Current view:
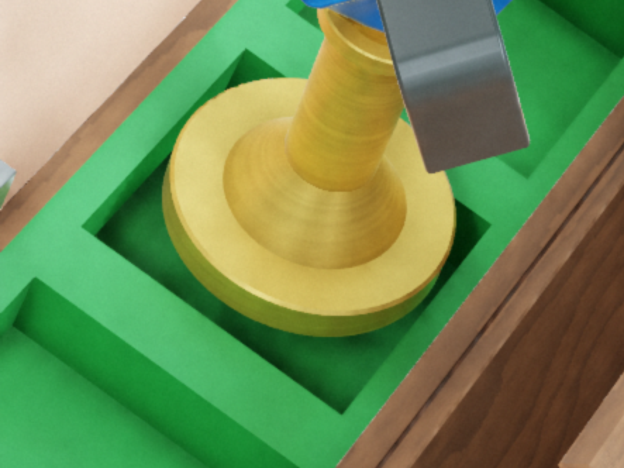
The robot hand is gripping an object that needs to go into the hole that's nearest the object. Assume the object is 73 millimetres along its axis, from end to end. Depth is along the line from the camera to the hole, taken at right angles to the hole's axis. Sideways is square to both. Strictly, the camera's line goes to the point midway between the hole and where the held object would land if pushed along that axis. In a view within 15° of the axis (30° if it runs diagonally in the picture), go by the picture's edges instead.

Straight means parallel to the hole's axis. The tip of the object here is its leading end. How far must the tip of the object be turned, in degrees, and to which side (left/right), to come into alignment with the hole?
4 degrees, left

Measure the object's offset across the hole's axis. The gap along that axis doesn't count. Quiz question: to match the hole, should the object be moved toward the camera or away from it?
Toward it

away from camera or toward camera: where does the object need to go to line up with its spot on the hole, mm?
toward camera, 0.7 mm

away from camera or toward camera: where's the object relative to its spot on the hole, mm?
away from camera, 0.7 mm

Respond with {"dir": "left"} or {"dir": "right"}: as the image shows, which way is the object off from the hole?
{"dir": "right"}

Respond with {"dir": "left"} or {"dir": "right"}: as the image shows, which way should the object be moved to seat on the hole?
{"dir": "left"}

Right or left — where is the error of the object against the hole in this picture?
Right
